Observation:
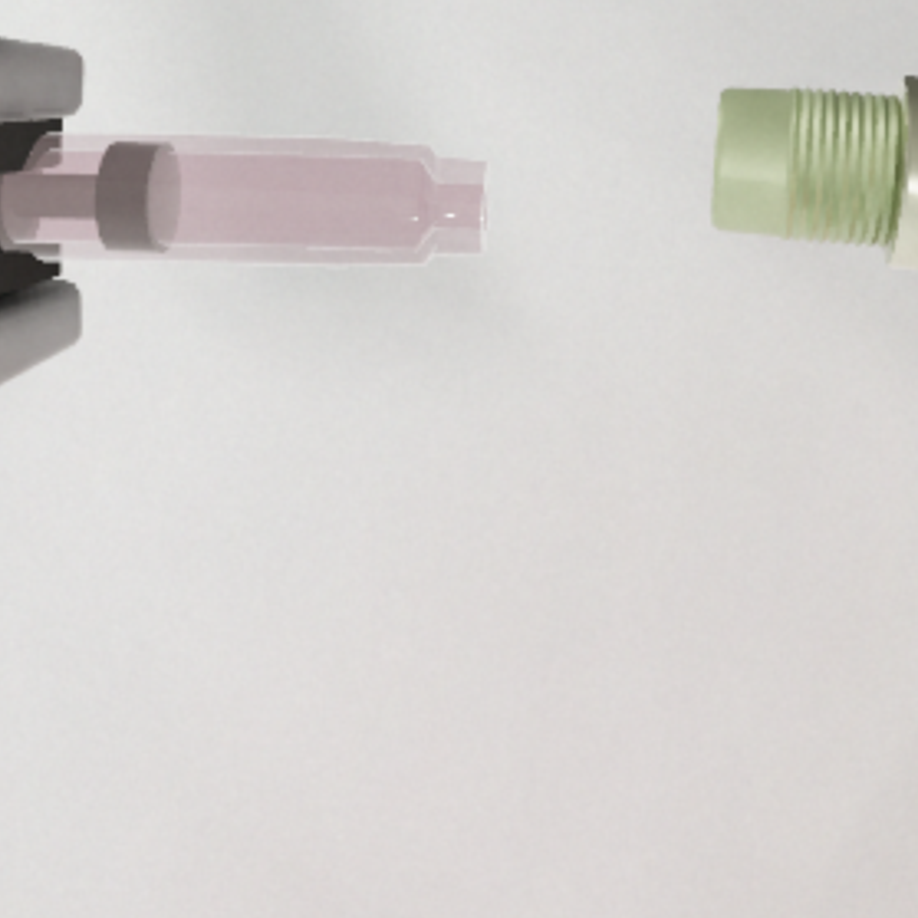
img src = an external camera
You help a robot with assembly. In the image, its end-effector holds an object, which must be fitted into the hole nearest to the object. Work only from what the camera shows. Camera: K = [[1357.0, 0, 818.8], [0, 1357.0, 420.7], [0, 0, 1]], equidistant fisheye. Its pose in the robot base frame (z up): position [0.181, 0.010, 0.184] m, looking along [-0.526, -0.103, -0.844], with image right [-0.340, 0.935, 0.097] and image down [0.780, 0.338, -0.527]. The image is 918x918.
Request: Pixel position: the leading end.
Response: (486, 207)
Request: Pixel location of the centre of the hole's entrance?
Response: (716, 159)
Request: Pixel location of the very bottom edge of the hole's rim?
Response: (711, 221)
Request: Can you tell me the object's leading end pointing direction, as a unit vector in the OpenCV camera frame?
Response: [0.99, 0.04, 0.16]
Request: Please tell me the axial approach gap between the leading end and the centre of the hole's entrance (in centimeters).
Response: 1.3
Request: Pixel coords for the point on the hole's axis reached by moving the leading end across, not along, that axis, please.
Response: (490, 147)
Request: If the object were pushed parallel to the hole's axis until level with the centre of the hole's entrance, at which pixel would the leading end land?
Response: (711, 220)
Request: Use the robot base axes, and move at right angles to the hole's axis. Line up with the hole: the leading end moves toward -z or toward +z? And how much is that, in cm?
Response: 0.2 cm +z
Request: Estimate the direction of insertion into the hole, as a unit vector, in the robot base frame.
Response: [-0.32, 0.95, 0.01]
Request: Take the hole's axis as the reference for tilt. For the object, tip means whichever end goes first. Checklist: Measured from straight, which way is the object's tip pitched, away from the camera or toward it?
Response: The tip is pitched 6.0° away from the camera.
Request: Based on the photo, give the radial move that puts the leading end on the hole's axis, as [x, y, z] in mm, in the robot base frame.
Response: [-2.6, -0.9, 2.2]
